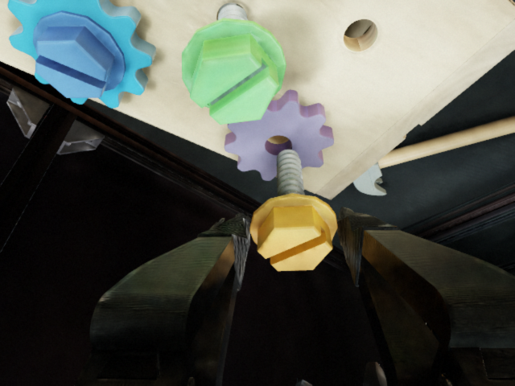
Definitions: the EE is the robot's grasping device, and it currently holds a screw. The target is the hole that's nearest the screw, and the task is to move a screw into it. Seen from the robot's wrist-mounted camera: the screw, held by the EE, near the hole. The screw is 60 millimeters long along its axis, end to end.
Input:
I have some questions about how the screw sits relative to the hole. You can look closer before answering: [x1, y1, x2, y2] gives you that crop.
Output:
[230, 120, 370, 260]
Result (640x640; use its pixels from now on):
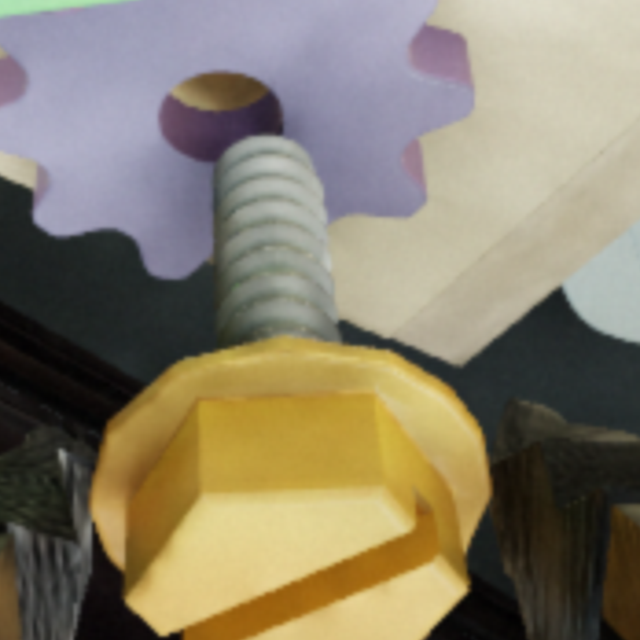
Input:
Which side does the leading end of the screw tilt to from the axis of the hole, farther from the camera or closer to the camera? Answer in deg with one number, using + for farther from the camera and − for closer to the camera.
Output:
11
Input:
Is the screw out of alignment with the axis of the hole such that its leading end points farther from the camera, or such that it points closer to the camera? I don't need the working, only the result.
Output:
farther
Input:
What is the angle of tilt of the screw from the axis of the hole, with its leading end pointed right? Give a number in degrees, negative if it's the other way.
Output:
-1
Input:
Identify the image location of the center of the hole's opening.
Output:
(220, 119)
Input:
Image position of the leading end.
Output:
(262, 174)
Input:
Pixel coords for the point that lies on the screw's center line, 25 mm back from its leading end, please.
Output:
(272, 321)
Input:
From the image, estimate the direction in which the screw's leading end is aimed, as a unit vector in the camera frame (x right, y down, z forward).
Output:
[0.03, -0.64, 0.77]
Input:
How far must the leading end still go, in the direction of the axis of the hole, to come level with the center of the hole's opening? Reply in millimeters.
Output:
5 mm
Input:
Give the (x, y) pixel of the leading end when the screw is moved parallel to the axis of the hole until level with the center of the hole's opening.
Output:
(261, 142)
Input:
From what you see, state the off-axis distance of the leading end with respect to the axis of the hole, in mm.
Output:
6
